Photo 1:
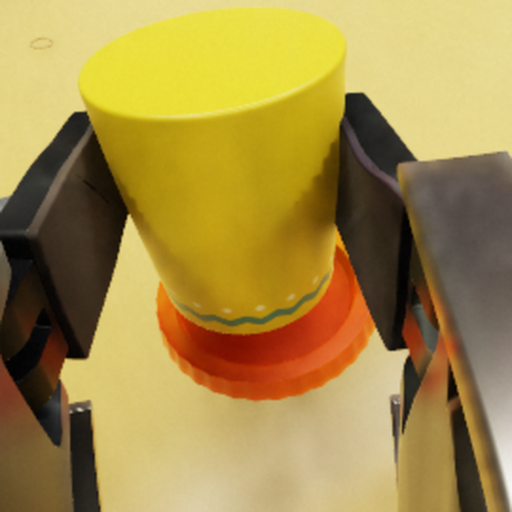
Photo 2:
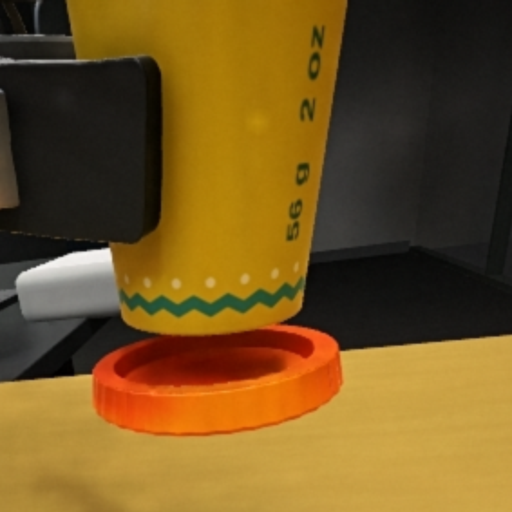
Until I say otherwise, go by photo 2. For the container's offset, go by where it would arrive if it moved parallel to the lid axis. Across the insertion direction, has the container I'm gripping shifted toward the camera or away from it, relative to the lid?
It has shifted away from the camera.
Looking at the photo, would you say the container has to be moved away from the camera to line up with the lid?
No
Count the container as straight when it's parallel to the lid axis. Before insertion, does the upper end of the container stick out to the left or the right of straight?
right
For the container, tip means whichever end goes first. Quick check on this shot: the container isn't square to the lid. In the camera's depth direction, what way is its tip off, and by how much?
Away from the camera, 3°
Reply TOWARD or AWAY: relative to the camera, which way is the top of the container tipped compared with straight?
TOWARD
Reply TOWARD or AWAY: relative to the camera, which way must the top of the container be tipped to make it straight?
AWAY
